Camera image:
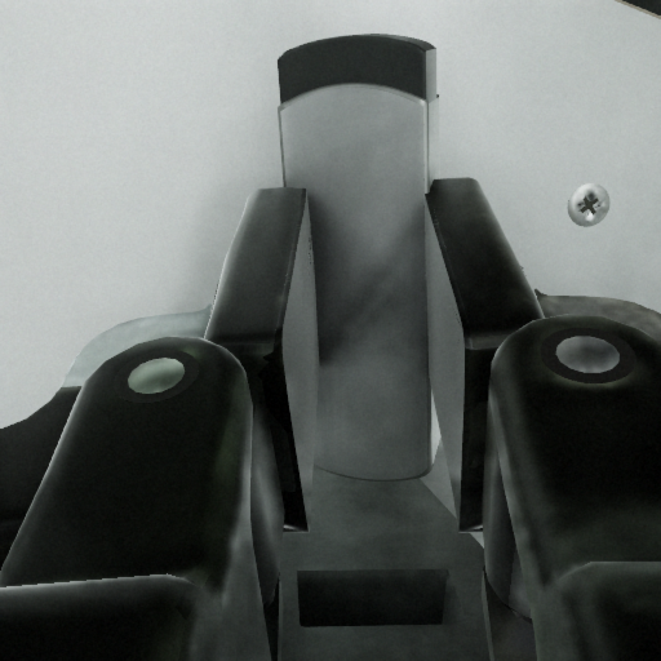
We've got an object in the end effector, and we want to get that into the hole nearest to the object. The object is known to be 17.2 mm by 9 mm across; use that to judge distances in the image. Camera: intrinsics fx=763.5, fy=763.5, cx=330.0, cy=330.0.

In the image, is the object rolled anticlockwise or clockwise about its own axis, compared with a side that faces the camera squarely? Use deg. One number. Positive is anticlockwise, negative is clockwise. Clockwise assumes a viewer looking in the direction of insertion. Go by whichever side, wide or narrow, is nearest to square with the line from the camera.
-14
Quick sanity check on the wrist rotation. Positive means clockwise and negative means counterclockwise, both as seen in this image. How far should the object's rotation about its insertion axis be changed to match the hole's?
-20°
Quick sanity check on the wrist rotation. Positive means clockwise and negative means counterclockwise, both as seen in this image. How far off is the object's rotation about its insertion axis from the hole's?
20°
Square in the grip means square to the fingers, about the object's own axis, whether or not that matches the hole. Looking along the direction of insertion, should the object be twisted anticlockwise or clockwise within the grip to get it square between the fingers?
anticlockwise
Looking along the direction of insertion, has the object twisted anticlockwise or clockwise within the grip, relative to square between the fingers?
clockwise
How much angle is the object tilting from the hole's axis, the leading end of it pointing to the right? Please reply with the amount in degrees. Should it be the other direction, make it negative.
+5
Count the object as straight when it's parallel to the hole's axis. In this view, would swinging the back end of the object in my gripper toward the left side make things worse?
Yes
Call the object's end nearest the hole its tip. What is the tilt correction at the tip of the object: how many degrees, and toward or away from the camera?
4° toward the camera
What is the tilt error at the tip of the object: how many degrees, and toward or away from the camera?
4° away from the camera
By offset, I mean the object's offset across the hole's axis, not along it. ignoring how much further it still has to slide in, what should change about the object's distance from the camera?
make it closer
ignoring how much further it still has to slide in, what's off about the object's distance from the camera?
it's too far
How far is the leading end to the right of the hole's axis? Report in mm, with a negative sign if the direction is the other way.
-1.6
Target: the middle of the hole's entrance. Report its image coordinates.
(378, 596)
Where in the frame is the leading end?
(374, 464)
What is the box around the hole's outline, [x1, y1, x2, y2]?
[296, 568, 468, 627]
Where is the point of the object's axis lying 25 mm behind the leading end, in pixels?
(367, 292)
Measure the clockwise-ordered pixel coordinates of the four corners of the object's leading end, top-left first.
(330, 443), (433, 452), (423, 488), (312, 476)
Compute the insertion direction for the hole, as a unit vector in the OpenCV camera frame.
[-0.04, 0.95, 0.31]
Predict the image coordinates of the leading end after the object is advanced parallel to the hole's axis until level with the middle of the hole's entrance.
(372, 496)
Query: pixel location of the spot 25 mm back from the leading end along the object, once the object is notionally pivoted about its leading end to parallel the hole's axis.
(385, 289)
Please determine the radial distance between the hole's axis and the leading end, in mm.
22.0
